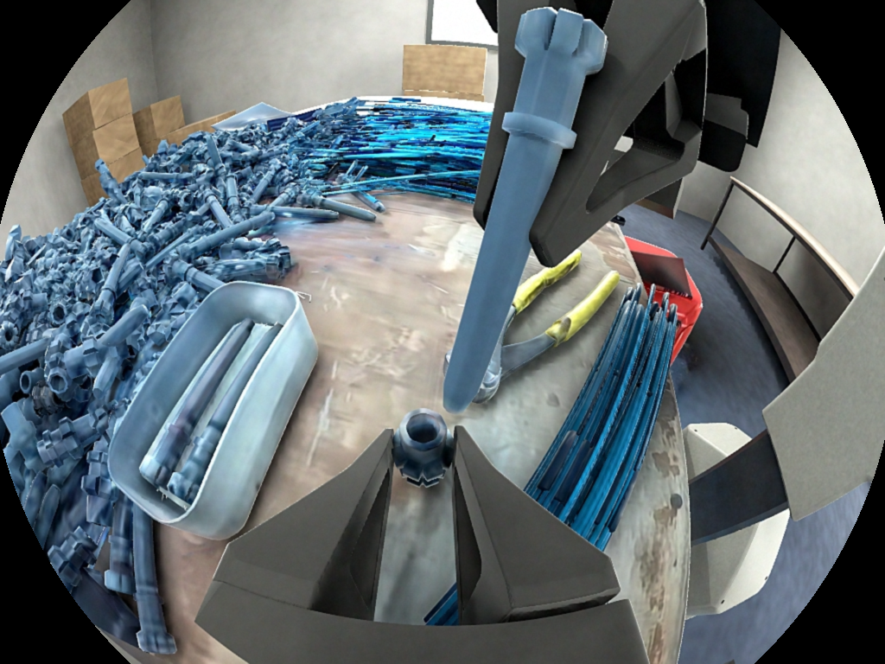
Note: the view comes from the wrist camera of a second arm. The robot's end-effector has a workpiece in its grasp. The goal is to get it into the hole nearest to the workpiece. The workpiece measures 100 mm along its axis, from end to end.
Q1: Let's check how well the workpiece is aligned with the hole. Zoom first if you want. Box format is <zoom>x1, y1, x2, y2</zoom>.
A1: <zoom>340, 280, 540, 480</zoom>
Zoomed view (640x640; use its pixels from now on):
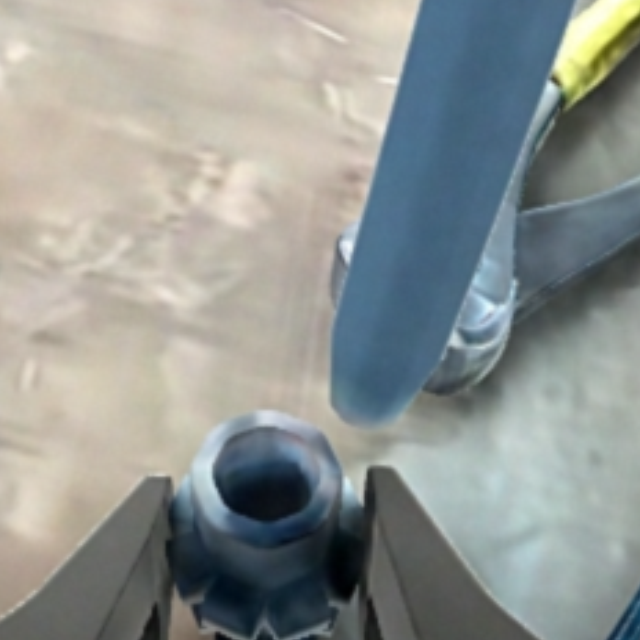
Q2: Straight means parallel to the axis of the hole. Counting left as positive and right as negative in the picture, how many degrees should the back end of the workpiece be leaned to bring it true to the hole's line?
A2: 7°
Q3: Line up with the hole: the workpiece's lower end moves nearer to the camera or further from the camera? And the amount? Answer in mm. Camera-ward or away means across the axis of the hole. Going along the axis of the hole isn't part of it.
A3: nearer, 4.1 mm
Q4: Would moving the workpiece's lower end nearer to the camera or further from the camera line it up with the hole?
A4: nearer
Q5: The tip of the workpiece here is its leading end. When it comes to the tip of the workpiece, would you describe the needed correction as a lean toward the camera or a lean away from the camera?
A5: Away
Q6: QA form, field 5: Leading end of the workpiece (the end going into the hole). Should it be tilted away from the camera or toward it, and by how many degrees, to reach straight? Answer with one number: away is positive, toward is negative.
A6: 14°
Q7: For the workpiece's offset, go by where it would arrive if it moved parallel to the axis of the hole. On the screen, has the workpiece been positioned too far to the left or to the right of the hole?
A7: It has been positioned too far to the right.
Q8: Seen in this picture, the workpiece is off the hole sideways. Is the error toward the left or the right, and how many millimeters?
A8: Toward the right, 8.6 mm
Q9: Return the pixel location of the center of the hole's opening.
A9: [266, 473]
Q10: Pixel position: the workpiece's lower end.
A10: [365, 403]
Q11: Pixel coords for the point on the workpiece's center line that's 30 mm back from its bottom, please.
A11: [456, 128]
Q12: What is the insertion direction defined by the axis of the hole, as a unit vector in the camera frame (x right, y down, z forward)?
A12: [-0.06, 0.68, 0.73]
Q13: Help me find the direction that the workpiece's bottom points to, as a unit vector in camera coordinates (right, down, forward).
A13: [-0.21, 0.82, 0.54]
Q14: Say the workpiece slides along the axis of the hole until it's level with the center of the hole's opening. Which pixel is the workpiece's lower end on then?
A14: [357, 445]
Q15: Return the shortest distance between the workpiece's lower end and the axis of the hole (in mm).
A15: 9.5 mm
